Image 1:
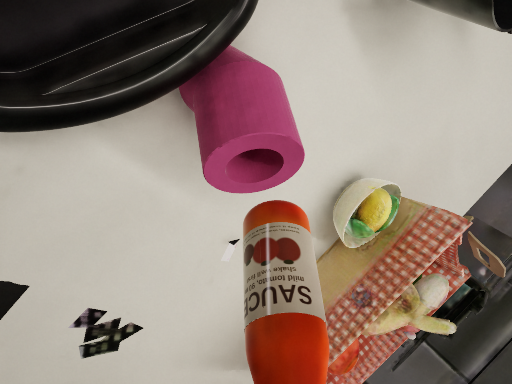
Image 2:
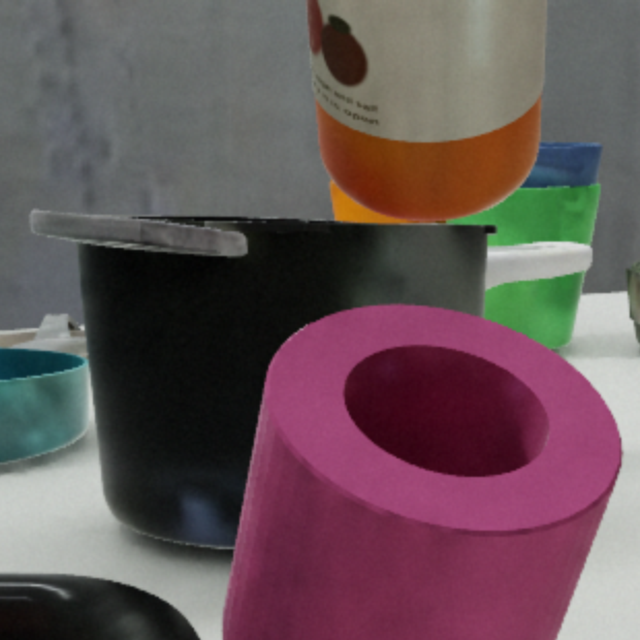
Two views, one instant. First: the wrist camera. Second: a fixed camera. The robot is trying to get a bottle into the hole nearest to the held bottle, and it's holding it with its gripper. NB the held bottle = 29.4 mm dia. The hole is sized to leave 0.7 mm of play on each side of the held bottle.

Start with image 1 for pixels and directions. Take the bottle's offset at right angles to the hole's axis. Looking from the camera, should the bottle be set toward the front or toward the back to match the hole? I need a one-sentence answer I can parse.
It should be set toward the back.

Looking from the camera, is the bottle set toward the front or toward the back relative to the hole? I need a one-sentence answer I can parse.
It is set toward the front.

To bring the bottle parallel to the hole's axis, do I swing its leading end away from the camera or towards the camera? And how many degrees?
13 degrees towards

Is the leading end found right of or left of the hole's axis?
Right

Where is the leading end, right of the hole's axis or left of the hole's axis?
Right

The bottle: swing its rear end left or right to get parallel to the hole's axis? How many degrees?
7 degrees right

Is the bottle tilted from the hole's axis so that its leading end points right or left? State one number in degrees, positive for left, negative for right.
-7
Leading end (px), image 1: (274, 215)
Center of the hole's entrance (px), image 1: (254, 167)
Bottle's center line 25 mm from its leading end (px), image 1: (279, 264)
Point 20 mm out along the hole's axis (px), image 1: (262, 200)
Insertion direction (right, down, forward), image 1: [-0.19, -0.85, 0.49]
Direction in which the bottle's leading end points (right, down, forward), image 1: [-0.04, -0.74, 0.67]
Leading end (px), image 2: (430, 175)
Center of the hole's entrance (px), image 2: (447, 407)
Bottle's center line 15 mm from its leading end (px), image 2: (427, 76)
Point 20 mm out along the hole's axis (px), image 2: (479, 294)
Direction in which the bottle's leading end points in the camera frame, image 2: [0.01, 0.73, 0.69]
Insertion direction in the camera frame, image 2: [-0.22, 0.78, 0.59]
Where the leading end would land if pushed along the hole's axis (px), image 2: (381, 378)
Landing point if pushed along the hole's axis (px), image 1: (259, 154)

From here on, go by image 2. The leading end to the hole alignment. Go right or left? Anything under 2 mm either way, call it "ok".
Right
